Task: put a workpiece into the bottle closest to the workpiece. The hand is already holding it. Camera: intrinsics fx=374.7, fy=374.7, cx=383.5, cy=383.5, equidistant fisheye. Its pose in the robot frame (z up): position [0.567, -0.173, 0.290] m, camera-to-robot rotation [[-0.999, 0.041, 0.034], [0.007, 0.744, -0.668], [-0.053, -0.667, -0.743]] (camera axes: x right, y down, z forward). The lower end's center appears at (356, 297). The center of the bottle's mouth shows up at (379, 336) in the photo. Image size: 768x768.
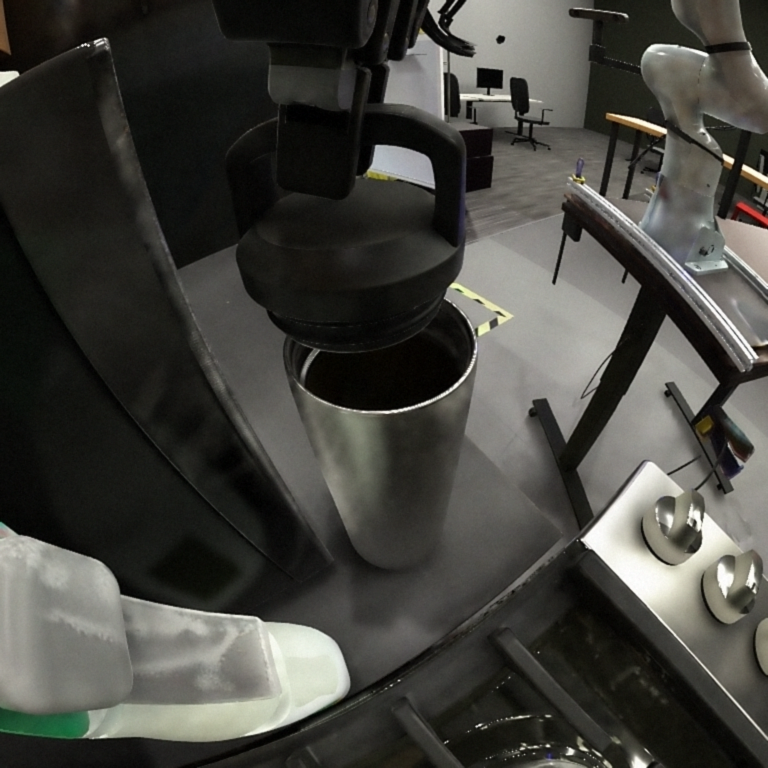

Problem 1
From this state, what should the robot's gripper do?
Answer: Move the workpiece 7.2 mm right and 9.0 mm closer to the camera. Then push it straight in.

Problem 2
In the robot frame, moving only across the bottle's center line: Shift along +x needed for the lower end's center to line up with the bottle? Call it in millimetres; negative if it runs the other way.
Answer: -8.0

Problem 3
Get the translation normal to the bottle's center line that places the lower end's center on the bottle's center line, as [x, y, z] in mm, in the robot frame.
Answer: [-8.0, 8.4, 0.0]

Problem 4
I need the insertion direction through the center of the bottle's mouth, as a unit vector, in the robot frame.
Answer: [0.00, 0.00, -1.00]

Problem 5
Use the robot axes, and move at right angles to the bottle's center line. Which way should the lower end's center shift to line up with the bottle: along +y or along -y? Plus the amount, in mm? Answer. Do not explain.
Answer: +y, 8.4 mm

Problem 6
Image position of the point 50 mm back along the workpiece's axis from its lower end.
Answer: (342, 166)

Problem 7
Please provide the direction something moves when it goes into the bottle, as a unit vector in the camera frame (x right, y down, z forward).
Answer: [0.05, 0.67, 0.74]

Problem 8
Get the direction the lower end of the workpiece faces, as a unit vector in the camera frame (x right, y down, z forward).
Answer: [0.04, 0.65, 0.76]

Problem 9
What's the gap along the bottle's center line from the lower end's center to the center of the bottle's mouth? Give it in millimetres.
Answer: 12.5 mm

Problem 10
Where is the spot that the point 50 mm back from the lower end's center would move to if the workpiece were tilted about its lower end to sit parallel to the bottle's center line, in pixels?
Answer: (341, 166)

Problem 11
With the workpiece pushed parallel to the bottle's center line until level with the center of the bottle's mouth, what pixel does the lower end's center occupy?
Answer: (359, 323)

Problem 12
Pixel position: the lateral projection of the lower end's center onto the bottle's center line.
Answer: (377, 309)

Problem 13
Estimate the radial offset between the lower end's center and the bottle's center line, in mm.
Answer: 11.6 mm

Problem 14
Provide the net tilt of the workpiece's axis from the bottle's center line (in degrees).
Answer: 1 degree
